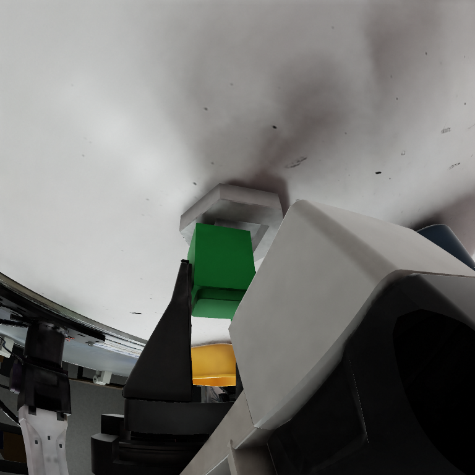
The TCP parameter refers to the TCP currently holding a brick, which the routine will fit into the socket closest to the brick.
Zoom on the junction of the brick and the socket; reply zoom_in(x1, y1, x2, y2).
zoom_in(140, 160, 330, 350)
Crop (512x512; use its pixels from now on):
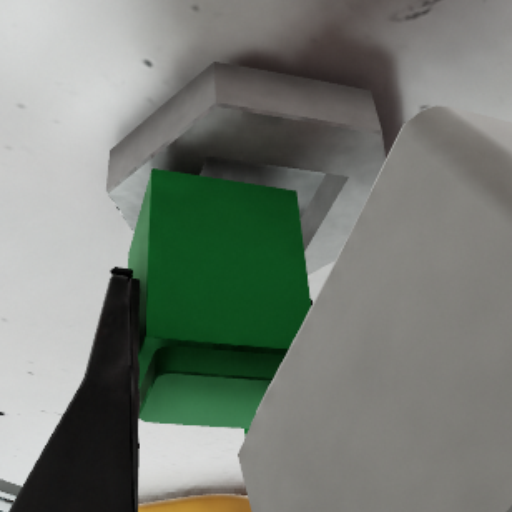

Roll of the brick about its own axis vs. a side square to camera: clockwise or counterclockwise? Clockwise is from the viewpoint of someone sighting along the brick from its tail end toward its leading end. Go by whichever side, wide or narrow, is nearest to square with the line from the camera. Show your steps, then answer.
Across its leading end, its midline runs from (138, 214) to (273, 232)
Square to the camera, that would run from (138, 225) to (277, 222)
So it's rolled about 15° clockwise
Answer: Clockwise

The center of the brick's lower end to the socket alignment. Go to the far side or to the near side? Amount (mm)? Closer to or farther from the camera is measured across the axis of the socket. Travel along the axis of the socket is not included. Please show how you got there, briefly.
Leading end at (207, 223), socket at (258, 212)
Gap along the axis ≈ 5.7 mm
Pushed straight in, it lands at (207, 204)
Its miss has a component of 11.5 px to the near side
Scale that way ≈ 2.64 px/mm
Offset = 11.5 / 2.64 = 4.4 mm
Answer: 4.4 mm to the far side
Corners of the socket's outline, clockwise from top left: (206, 155), (349, 176), (301, 257), (176, 244)
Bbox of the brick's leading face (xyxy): [128, 167, 297, 269]
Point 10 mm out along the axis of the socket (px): (262, 246)
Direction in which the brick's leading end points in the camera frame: [-0.07, -0.79, 0.61]
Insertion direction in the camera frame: [-0.08, -0.79, 0.61]
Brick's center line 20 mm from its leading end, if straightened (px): (210, 300)
